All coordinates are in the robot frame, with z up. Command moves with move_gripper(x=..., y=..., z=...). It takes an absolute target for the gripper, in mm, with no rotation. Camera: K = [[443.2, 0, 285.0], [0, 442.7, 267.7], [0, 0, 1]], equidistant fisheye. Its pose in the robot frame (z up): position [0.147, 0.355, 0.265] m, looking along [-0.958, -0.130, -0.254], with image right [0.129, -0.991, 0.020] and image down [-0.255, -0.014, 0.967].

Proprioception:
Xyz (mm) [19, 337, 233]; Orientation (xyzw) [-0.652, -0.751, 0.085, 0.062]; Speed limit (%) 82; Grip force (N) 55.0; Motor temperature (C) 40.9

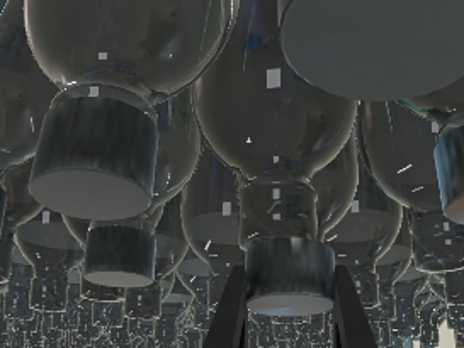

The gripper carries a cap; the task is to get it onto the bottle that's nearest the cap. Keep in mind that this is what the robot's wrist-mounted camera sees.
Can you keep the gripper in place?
move_gripper(x=19, y=337, z=233)
